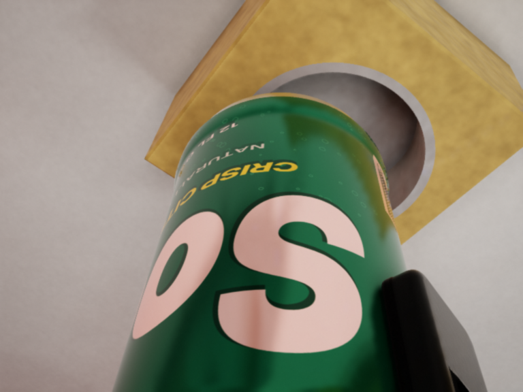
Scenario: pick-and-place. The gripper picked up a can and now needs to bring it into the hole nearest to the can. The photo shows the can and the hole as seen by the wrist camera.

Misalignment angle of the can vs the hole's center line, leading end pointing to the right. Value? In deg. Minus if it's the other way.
-3.8
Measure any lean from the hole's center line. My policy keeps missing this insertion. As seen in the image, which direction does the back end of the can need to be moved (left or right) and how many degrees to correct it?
Left, 3.8 degrees
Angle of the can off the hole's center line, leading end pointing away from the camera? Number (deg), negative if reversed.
0.5
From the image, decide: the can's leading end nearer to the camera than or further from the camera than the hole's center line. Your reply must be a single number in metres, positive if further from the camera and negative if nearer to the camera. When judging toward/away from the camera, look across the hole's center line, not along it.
-0.0066
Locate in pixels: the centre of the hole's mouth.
[331, 157]
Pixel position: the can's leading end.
[281, 178]
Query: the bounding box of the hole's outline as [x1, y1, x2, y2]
[240, 72, 425, 228]
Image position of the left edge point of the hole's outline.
[240, 150]
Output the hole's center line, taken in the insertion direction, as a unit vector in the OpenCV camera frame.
[0.11, -0.58, 0.81]
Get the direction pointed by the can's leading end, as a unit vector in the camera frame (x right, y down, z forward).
[0.04, -0.58, 0.81]
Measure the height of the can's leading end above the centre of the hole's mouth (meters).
0.0232 m
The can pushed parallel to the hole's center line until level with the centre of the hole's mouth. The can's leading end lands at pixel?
[287, 134]
